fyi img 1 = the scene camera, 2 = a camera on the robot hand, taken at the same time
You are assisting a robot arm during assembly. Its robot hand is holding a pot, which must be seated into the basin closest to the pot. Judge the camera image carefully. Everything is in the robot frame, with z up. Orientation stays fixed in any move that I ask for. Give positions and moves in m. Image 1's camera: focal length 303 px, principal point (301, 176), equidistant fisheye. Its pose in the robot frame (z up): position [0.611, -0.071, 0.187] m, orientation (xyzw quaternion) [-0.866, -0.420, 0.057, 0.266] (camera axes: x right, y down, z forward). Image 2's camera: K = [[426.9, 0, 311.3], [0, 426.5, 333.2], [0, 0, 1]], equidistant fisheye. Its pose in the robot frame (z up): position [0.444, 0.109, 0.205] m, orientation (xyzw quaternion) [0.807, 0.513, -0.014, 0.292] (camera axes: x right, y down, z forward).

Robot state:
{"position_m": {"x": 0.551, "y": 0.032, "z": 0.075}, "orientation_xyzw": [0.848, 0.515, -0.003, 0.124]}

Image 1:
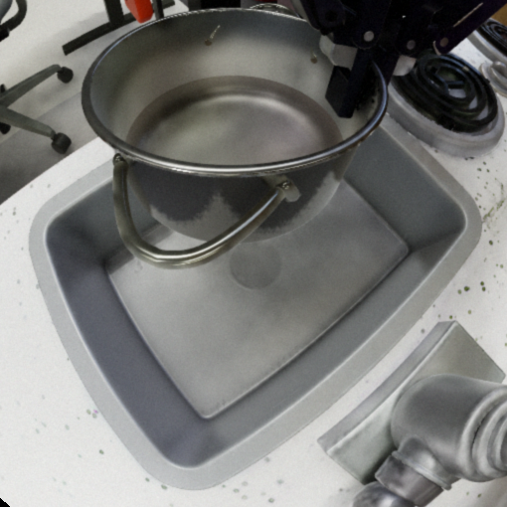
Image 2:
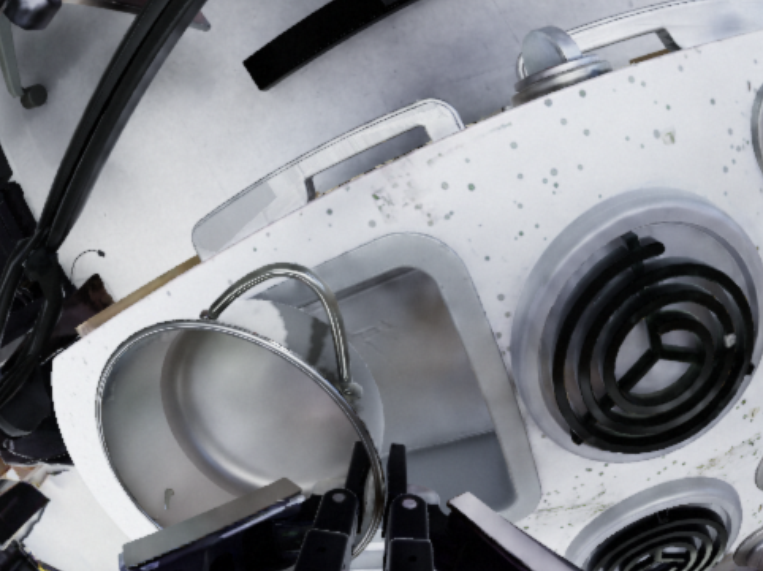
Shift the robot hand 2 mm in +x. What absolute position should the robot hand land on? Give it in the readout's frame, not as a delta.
{"x": 0.553, "y": 0.032, "z": 0.075}
